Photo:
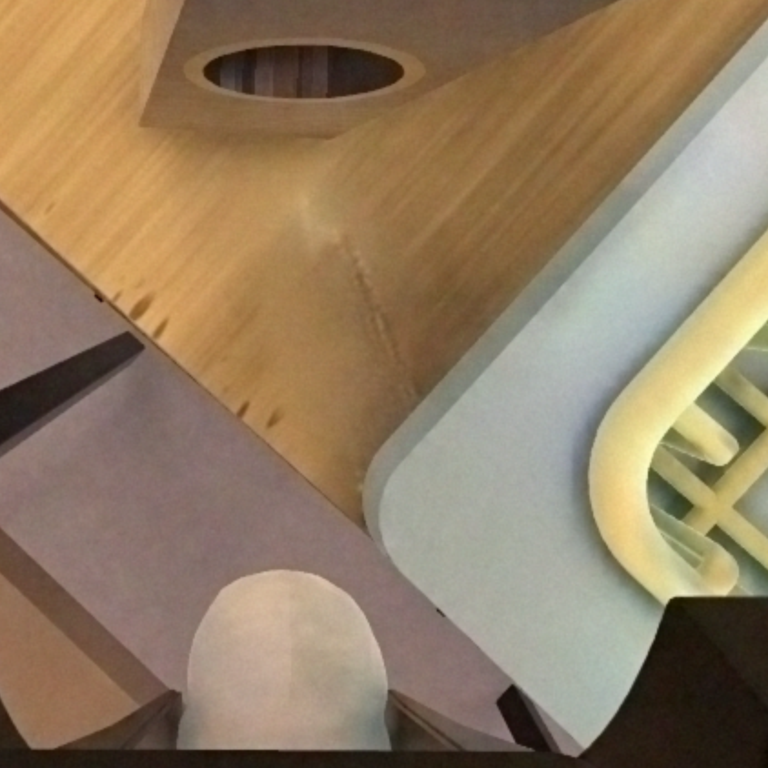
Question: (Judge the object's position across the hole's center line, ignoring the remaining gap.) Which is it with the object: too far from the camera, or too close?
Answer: Too close to the camera, 3.5 mm.
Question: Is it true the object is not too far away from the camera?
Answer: Yes
